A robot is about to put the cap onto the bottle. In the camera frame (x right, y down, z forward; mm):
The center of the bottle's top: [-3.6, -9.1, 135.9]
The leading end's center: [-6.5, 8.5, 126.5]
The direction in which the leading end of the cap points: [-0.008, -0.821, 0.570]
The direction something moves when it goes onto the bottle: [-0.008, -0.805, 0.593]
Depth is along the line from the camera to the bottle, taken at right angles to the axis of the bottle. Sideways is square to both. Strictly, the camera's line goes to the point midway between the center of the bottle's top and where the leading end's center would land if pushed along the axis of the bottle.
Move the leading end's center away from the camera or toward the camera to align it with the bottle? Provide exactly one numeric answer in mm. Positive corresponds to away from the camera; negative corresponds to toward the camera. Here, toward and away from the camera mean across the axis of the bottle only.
-3.0
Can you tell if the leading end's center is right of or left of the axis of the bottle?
left
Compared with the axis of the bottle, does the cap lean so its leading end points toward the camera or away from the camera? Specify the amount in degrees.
toward, 2 degrees
